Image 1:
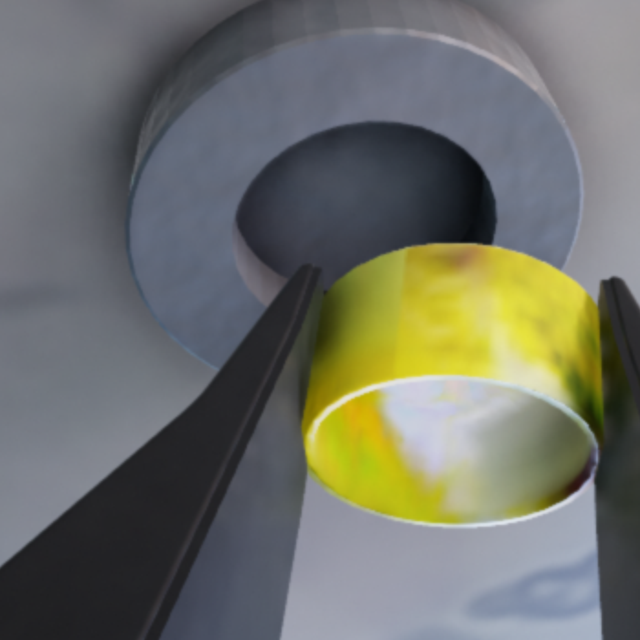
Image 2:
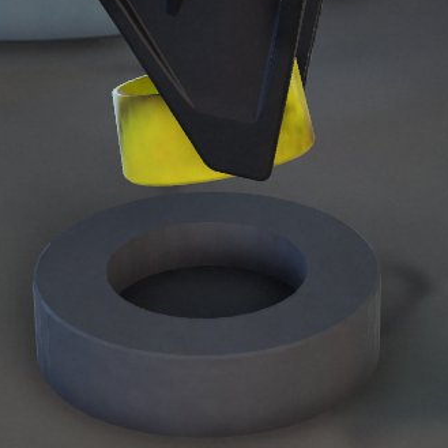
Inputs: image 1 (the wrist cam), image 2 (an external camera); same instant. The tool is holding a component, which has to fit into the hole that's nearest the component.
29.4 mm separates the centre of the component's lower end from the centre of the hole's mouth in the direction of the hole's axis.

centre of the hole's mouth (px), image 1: [369, 233]
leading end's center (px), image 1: [461, 332]
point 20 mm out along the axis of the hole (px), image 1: [384, 319]
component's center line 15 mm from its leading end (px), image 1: [454, 436]
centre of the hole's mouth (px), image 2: [206, 268]
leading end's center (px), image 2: [220, 161]
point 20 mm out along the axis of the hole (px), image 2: [205, 182]
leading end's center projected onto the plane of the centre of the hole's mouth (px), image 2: [222, 291]
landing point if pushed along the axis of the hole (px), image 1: [426, 205]
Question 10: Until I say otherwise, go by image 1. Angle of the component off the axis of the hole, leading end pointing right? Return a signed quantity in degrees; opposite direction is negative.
15
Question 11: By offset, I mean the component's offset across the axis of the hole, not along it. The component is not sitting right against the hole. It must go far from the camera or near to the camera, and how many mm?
Far from the camera, by 2.9 mm.
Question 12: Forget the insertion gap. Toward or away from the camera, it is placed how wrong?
Too much toward the camera
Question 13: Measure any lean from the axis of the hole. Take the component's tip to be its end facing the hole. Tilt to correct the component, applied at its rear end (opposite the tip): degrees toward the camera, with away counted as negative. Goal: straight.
9°
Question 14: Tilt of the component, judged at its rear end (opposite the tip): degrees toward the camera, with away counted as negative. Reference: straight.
-9°
